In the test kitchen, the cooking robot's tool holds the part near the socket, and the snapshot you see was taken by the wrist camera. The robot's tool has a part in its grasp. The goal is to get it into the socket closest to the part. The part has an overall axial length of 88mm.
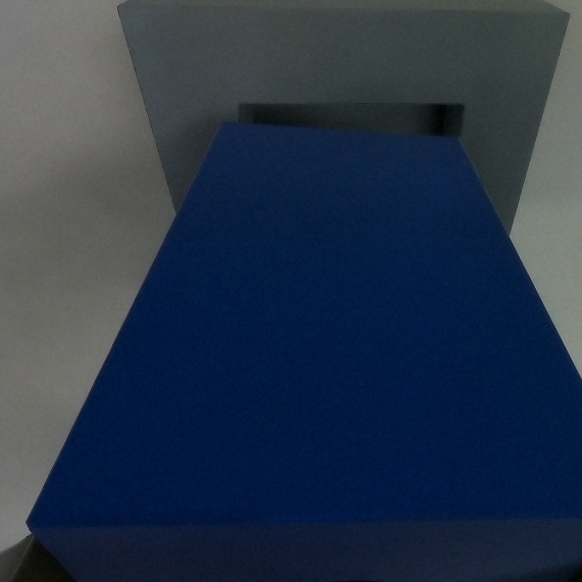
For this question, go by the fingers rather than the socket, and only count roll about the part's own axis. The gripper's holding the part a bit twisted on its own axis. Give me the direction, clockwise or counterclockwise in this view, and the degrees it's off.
Clockwise, 2°
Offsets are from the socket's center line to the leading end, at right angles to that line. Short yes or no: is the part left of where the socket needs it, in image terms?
Yes
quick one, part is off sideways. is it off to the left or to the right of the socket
to the left
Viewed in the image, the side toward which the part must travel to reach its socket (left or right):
Right
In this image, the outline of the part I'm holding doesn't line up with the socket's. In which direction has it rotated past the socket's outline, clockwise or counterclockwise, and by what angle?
Clockwise, 4°.
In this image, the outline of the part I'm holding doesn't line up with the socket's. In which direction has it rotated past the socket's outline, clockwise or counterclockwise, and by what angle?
Clockwise, 4°.
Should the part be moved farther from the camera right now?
Yes
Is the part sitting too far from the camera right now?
No
